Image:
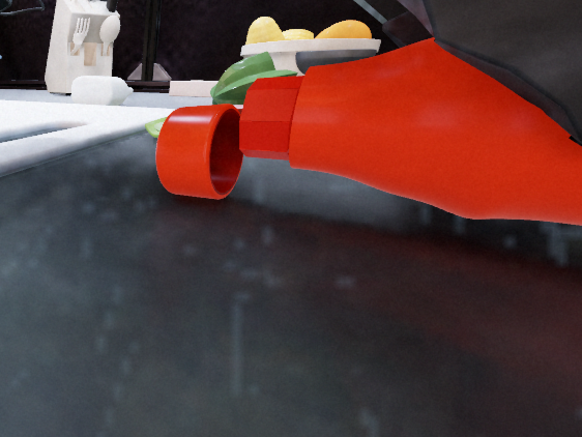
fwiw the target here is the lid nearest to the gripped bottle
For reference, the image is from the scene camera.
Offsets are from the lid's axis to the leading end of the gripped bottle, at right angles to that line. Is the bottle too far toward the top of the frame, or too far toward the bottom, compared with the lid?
Too far toward the top
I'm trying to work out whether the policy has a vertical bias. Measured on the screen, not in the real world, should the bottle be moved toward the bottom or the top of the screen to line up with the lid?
Bottom
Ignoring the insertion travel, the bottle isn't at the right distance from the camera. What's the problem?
It's too far from the camera.
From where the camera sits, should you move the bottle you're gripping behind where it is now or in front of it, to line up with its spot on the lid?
In front
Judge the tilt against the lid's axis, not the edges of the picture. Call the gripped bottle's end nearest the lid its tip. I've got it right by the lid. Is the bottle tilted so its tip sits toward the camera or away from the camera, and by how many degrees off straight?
Tip toward the camera, 4°
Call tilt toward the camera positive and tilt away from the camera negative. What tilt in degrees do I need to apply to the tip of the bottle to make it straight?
-4°
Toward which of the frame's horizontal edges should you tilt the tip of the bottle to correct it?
Toward the bottom edge
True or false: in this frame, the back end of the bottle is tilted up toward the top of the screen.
False
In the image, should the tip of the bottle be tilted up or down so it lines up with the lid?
down
